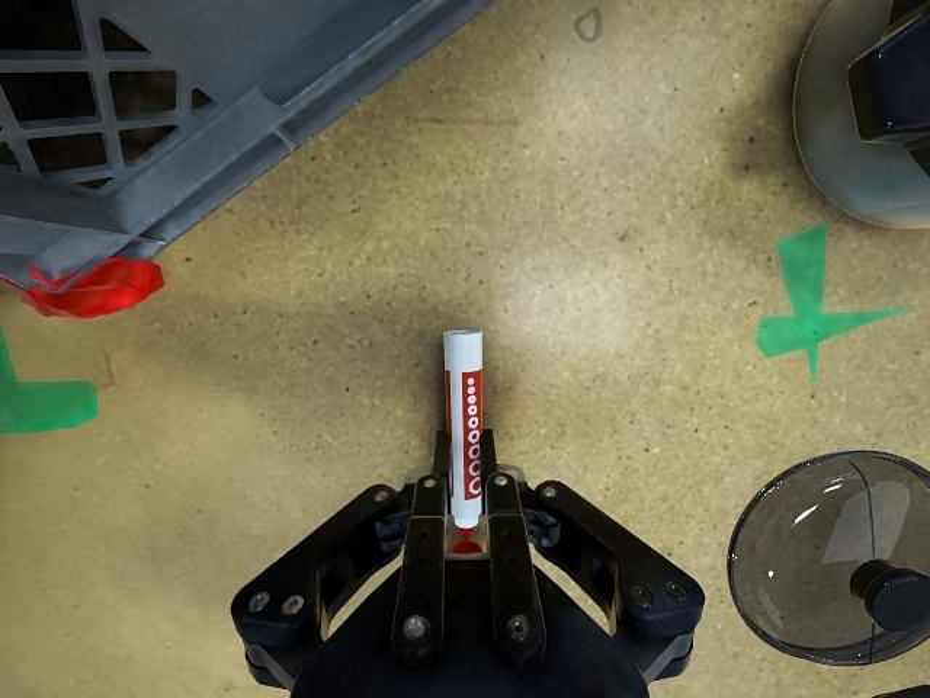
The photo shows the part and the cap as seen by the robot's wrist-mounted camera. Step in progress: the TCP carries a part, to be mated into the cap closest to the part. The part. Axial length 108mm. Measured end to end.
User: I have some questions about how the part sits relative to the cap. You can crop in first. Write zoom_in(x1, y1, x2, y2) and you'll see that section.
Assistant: zoom_in(400, 440, 550, 590)
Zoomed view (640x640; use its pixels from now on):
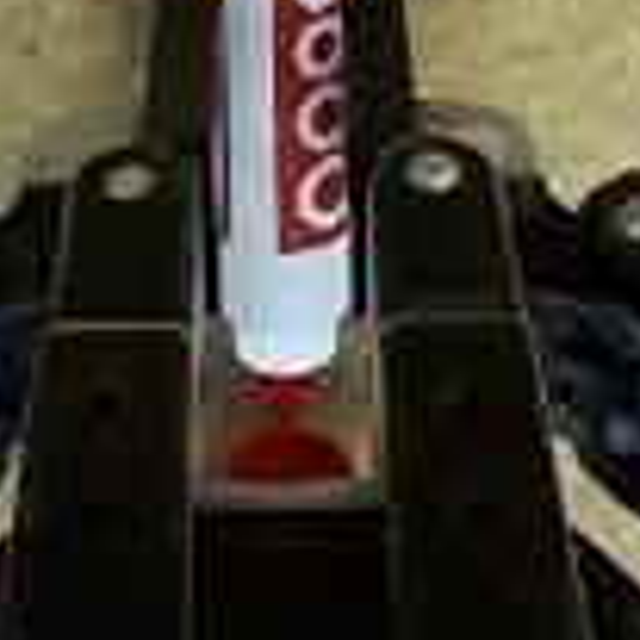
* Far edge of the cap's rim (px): (287, 436)
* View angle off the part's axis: 54°
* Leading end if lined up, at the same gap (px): (286, 426)
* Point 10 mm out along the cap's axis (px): (285, 397)
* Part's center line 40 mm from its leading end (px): (280, 108)
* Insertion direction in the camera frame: [0.03, 0.99, 0.15]
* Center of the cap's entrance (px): (288, 472)
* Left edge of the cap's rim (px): (232, 474)
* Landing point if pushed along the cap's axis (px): (288, 463)
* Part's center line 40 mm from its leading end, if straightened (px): (278, 107)
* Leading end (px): (286, 417)
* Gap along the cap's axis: 6 mm
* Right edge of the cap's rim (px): (343, 470)
